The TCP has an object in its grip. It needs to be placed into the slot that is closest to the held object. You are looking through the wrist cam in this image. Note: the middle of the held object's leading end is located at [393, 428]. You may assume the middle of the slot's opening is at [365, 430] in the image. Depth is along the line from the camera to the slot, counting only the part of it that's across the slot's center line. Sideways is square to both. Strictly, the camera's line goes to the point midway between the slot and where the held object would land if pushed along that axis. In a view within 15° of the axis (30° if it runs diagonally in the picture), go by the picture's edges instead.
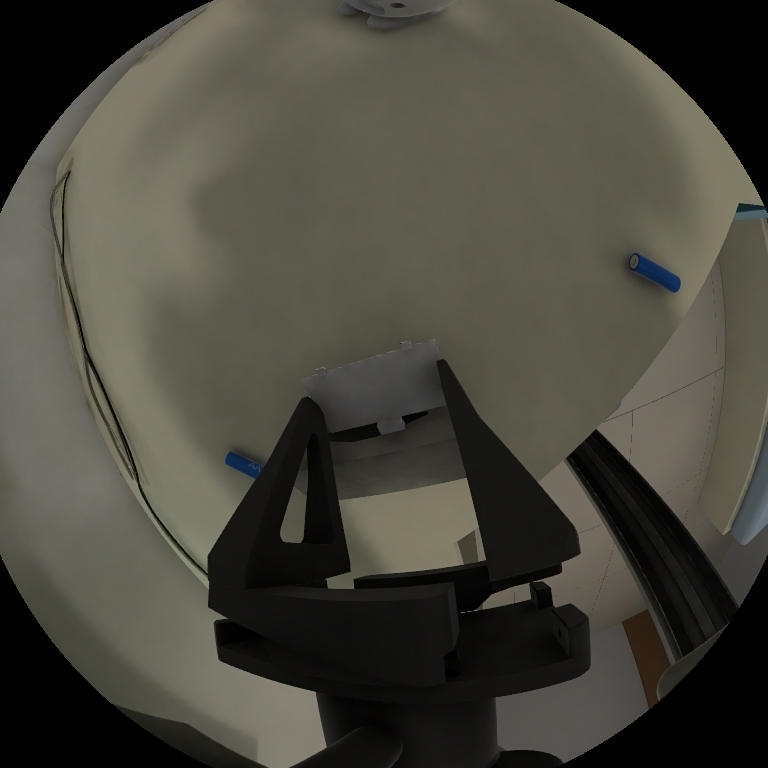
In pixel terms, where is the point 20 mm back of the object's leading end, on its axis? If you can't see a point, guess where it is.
[377, 394]

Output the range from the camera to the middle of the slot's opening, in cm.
14.3 cm

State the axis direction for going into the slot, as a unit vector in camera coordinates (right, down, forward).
[0.35, 0.70, 0.63]

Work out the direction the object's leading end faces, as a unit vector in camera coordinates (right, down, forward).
[0.34, 0.80, 0.49]

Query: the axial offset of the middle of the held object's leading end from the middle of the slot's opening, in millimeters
4.4 mm

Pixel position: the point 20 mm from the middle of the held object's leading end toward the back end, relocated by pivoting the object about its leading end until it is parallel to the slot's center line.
[377, 399]

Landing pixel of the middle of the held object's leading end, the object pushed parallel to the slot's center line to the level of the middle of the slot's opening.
[396, 434]

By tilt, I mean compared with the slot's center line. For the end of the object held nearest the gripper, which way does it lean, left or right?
right

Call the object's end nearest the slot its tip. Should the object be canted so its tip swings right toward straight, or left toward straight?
Right

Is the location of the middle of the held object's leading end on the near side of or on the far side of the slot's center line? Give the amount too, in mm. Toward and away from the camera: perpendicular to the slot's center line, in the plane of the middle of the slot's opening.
near side, 12.6 mm

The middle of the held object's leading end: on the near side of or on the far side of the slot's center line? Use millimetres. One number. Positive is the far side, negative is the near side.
-12.6

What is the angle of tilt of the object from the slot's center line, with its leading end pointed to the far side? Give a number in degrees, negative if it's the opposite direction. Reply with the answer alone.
-9

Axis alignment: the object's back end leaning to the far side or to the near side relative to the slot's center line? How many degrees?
far side, 9 degrees

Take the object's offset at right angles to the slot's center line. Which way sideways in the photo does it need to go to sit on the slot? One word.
left

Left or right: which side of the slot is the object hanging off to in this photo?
right

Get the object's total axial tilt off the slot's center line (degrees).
10 degrees
